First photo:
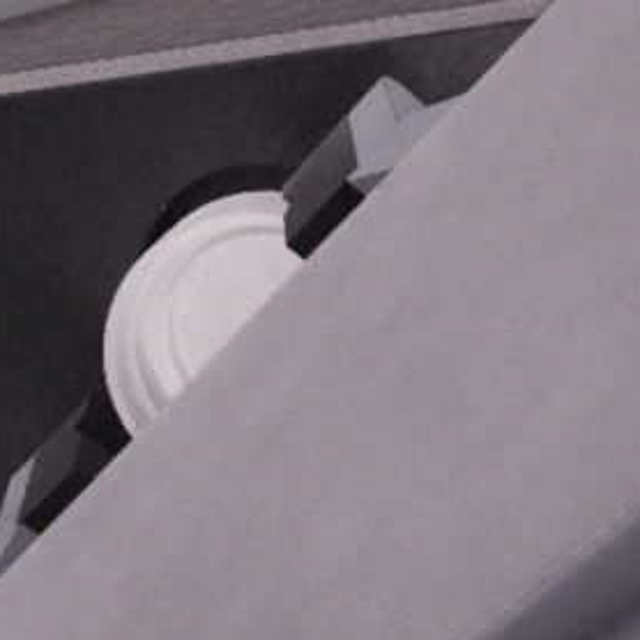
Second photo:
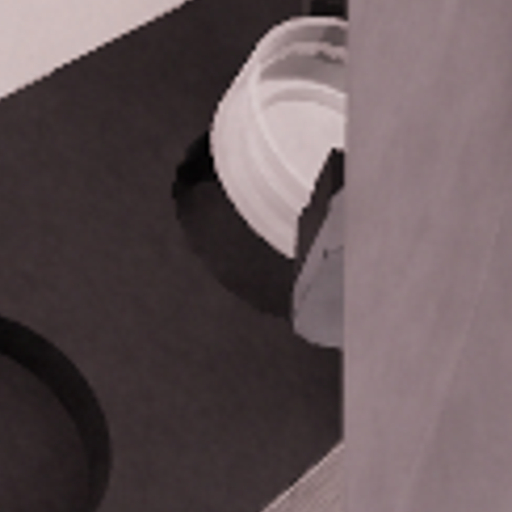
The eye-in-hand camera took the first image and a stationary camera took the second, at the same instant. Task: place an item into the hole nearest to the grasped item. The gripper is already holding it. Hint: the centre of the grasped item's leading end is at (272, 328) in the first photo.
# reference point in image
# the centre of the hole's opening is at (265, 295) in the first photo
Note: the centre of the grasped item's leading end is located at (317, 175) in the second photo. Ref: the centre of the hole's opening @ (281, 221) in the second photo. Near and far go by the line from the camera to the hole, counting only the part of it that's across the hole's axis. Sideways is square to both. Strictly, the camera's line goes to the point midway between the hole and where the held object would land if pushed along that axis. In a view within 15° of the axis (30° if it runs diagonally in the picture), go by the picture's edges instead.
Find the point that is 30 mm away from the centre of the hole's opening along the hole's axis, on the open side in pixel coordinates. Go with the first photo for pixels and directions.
(221, 396)
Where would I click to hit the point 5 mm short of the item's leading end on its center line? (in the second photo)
(336, 153)
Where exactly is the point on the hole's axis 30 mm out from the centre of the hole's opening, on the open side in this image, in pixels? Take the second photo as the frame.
(396, 81)
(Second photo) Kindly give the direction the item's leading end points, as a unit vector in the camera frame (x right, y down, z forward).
[-0.41, 0.46, 0.79]
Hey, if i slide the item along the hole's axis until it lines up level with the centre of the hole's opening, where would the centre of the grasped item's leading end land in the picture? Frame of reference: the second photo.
(271, 231)
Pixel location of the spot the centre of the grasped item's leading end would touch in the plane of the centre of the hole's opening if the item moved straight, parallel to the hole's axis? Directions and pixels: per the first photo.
(287, 290)
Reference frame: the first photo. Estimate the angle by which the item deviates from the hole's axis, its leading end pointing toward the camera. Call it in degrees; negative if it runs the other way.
-1
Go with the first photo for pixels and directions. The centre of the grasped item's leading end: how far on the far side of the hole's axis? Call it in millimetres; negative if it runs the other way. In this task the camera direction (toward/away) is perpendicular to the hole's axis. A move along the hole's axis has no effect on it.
-1.7
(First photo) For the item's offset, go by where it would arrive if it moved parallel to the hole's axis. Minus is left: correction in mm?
-2.2 mm
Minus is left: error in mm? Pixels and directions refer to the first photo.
2.2 mm
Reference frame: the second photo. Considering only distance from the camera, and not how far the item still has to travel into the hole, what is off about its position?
It is too close to the camera
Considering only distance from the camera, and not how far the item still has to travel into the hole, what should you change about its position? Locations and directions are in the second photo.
Move it farther from the camera
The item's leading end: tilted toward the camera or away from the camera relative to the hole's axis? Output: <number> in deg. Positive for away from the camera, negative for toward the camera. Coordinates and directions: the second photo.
0
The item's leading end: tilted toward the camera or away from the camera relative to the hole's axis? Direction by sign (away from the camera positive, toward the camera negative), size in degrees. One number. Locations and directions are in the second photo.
0
